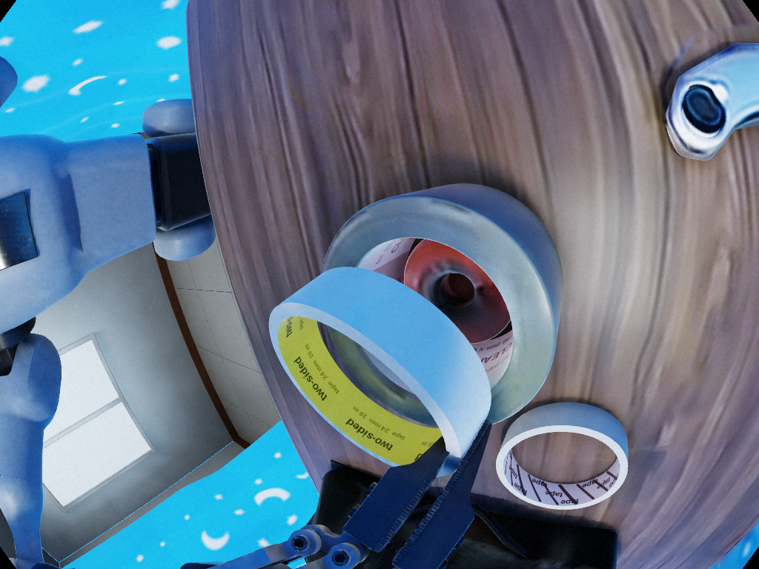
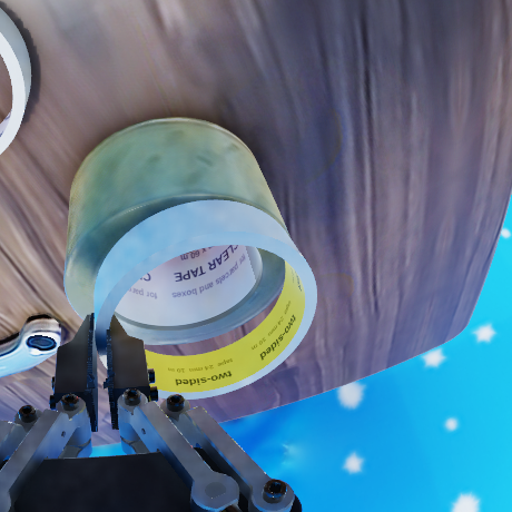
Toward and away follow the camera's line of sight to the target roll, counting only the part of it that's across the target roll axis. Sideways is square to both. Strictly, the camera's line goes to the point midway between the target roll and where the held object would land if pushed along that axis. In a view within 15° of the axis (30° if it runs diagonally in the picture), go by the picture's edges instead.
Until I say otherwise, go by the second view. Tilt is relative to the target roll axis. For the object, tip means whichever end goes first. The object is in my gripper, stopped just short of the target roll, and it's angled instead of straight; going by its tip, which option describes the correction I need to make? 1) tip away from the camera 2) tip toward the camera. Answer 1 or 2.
2
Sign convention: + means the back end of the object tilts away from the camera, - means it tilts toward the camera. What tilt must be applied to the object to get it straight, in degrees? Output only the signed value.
+12
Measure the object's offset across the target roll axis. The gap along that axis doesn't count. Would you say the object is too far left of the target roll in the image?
No
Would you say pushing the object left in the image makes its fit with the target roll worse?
No
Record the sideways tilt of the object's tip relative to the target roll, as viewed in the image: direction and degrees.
Left, 5°
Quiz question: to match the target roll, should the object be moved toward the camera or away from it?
Away from it
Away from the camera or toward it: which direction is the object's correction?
Away from the camera.
